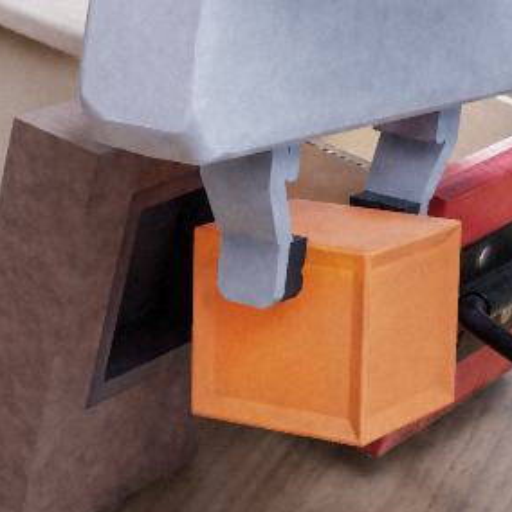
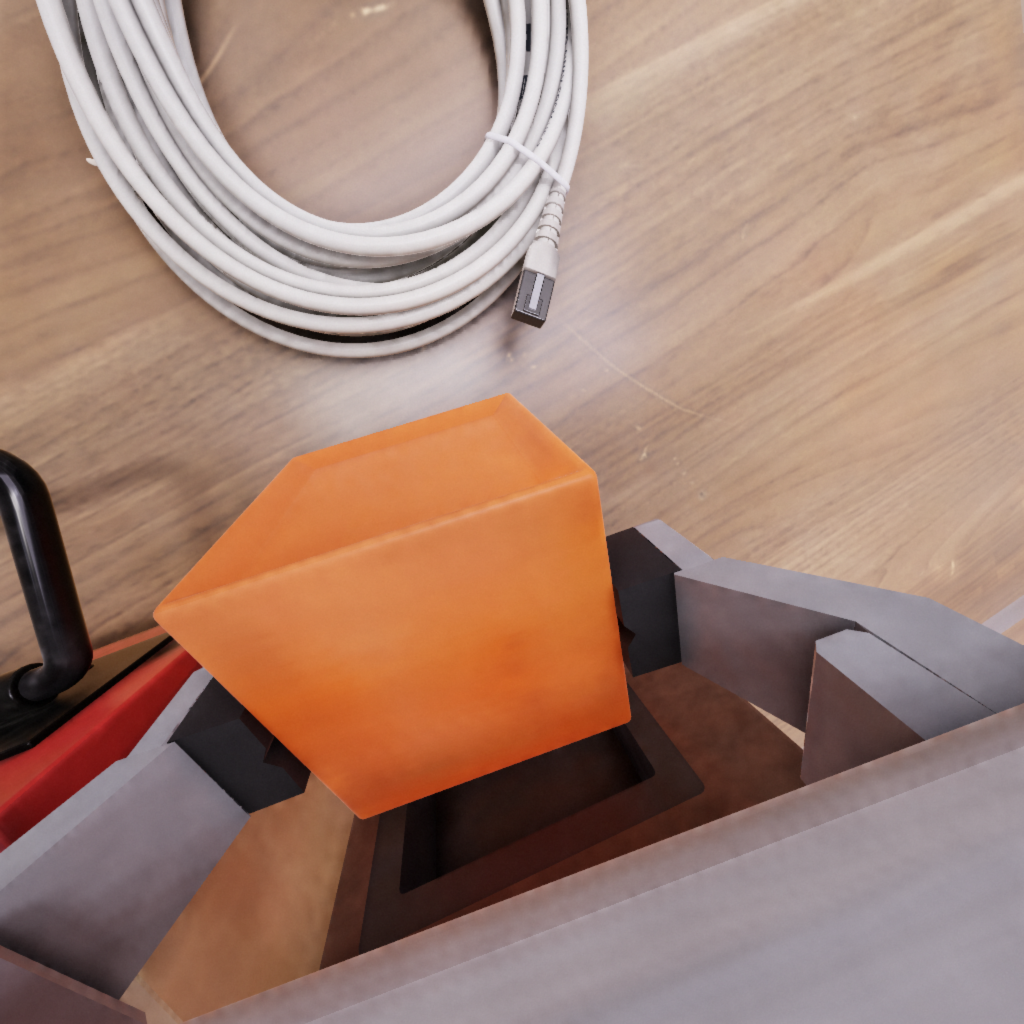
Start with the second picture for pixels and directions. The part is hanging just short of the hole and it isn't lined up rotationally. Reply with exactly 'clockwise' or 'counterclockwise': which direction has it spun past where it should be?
clockwise
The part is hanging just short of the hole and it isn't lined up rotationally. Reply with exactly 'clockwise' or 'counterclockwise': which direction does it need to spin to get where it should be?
counterclockwise
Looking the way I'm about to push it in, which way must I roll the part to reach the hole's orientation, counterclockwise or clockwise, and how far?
Counterclockwise, 3°.
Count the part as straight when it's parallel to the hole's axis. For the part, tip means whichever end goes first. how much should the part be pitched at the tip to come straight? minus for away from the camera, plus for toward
+15°
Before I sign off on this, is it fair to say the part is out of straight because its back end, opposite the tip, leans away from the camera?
No
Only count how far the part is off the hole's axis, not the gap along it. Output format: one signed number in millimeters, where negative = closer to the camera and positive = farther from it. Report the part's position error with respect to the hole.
-1
